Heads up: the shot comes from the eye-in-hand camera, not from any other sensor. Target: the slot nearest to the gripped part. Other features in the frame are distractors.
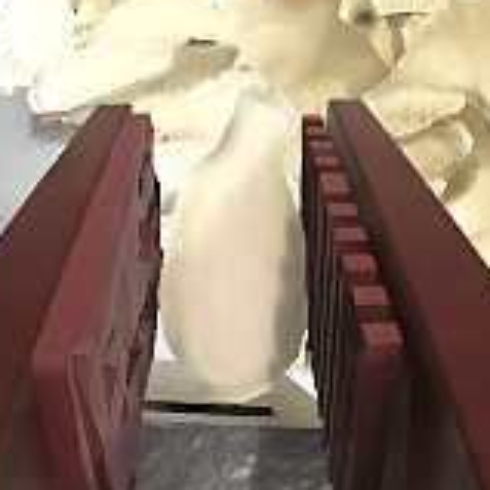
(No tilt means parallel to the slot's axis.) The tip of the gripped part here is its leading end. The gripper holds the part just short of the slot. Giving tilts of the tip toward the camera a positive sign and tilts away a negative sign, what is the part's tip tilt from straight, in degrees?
+13°
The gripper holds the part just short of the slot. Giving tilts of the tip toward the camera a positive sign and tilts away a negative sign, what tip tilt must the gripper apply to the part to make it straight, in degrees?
-13°
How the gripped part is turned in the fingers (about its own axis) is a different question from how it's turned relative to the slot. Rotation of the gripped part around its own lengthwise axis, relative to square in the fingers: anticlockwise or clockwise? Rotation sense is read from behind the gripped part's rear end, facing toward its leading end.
anticlockwise
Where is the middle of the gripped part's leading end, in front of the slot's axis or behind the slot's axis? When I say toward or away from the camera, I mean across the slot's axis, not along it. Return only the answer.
in front
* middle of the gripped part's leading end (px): [227, 402]
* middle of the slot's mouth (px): [193, 408]
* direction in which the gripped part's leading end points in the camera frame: [-0.10, 0.97, -0.23]
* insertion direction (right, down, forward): [-0.08, 1.00, 0.00]
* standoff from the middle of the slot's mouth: 2 mm
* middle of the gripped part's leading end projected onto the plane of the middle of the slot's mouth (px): [225, 423]
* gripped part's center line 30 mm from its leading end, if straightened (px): [252, 103]
